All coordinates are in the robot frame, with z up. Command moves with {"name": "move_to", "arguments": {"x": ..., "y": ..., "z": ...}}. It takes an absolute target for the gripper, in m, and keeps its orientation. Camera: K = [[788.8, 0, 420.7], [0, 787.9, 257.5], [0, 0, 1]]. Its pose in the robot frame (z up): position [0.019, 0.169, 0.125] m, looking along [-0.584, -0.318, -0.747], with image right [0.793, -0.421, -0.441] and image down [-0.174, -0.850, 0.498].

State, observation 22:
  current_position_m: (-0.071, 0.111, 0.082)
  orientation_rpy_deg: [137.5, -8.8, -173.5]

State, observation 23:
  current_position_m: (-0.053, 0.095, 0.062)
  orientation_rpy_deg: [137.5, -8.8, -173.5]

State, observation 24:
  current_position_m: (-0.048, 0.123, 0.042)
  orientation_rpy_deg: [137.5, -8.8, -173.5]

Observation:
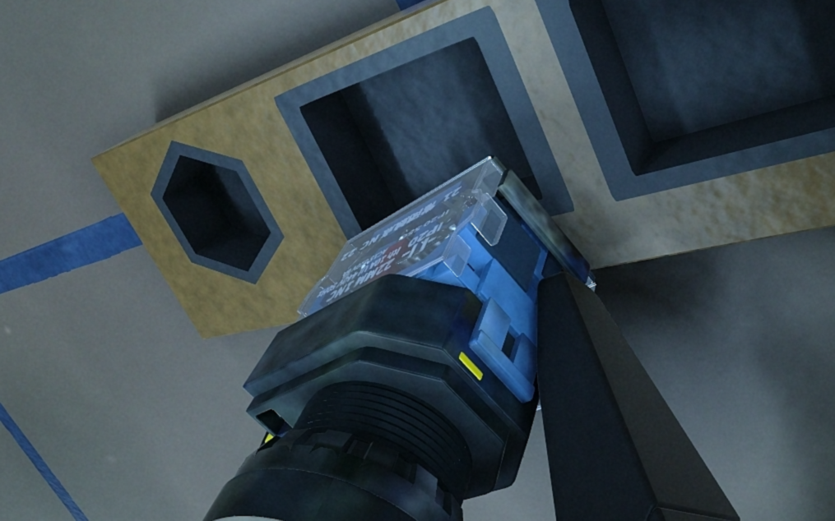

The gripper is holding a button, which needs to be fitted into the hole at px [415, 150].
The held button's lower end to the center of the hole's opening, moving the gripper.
{"name": "move_to", "arguments": {"x": -0.054, "y": 0.140, "z": 0.034}}
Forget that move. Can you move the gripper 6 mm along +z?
{"name": "move_to", "arguments": {"x": -0.048, "y": 0.123, "z": 0.048}}
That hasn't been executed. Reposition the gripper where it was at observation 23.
{"name": "move_to", "arguments": {"x": -0.053, "y": 0.095, "z": 0.062}}
